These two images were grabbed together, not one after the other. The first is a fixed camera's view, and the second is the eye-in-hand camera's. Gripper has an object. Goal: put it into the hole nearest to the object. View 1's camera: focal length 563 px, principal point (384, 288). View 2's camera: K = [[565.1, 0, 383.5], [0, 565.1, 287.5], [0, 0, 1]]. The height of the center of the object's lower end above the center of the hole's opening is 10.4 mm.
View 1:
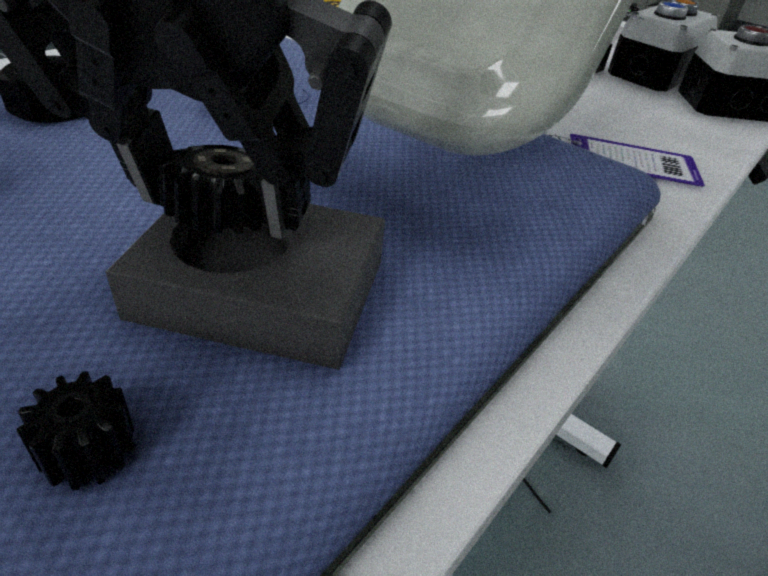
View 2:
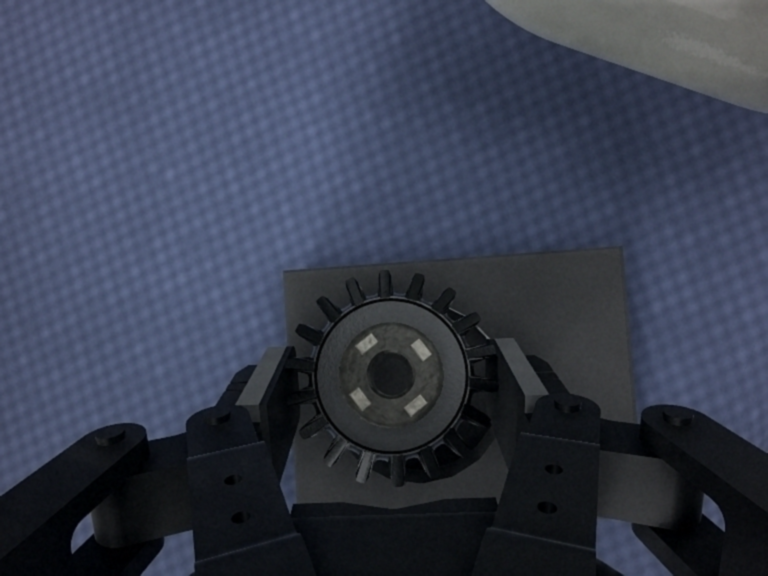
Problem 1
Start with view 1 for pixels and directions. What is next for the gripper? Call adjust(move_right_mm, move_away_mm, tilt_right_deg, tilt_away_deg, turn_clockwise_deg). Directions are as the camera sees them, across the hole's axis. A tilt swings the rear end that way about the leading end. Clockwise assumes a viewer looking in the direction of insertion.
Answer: adjust(2.5, -7.9, -7, -6, 0)
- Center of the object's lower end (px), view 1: (223, 207)
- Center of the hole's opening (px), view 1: (232, 235)
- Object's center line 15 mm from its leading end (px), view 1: (223, 175)
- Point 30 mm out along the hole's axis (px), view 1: (225, 176)
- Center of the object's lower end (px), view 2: (391, 376)
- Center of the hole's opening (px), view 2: (415, 391)
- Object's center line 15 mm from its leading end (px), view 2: (391, 375)
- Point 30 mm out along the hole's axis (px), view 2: (413, 409)
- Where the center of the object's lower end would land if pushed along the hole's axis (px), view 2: (393, 372)
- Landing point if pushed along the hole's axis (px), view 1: (225, 226)
